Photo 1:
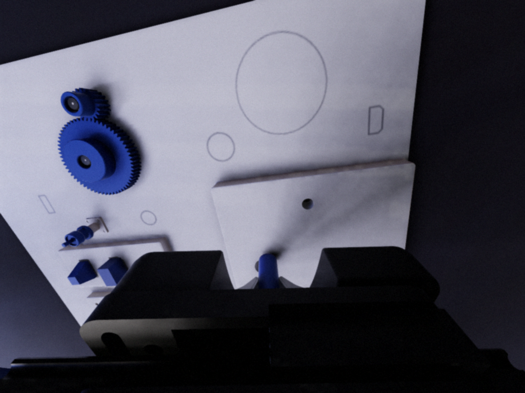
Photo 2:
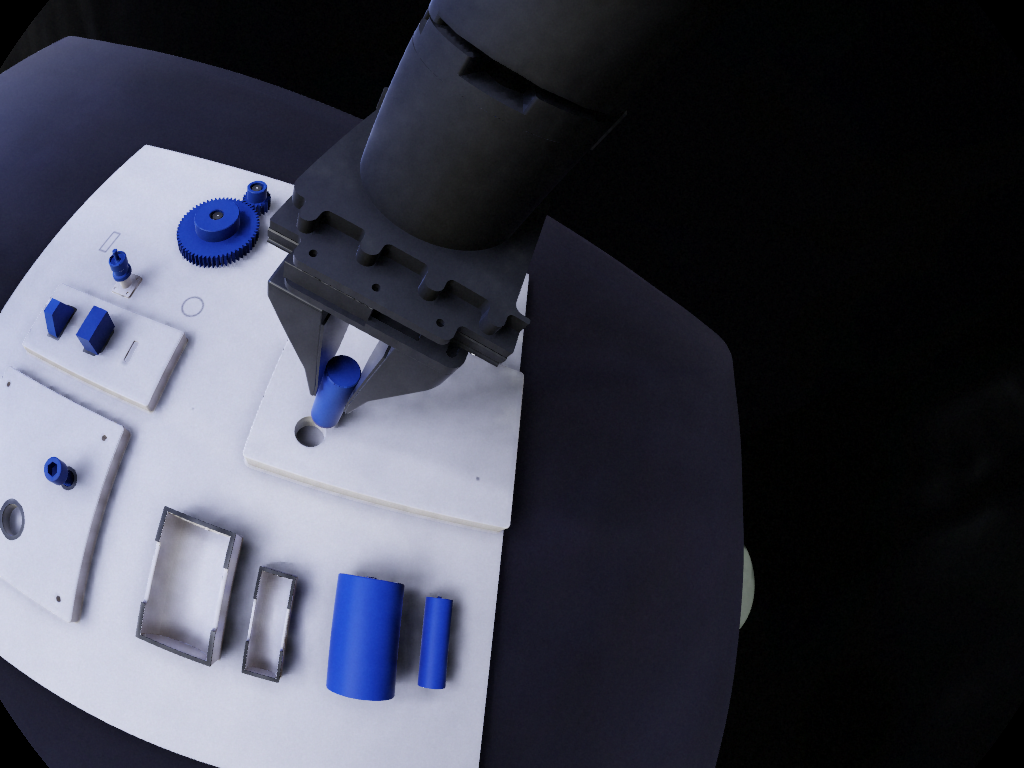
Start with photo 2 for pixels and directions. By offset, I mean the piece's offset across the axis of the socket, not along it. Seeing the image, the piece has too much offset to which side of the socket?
The right
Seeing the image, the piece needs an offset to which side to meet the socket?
The left
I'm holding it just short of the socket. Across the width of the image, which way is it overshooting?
To the right.
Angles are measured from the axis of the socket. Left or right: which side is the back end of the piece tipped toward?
Right
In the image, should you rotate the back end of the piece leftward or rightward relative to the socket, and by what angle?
Leftward, 6°
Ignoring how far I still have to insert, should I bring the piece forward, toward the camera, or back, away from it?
I should bring it forward.
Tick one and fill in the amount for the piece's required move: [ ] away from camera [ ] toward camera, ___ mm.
Toward camera, 8.9 mm
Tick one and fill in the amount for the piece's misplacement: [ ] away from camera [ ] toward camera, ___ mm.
Away from camera, 8.9 mm
